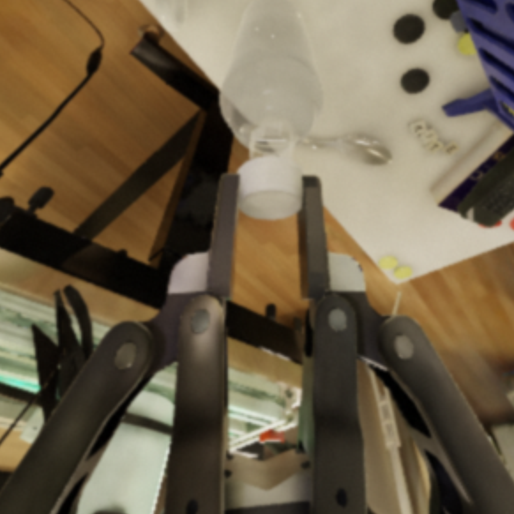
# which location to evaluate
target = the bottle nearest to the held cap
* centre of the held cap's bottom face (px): (271,175)
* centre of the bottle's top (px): (271,151)
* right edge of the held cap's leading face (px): (304,175)
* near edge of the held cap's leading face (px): (271,155)
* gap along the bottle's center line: 18.6 mm
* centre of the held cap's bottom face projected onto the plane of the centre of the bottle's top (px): (271,144)

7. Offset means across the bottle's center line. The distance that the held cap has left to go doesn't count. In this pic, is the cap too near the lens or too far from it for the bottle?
Too near

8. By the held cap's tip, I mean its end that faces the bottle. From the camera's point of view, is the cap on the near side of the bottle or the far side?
The near side.

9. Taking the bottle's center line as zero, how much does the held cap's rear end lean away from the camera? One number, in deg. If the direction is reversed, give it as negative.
12.9
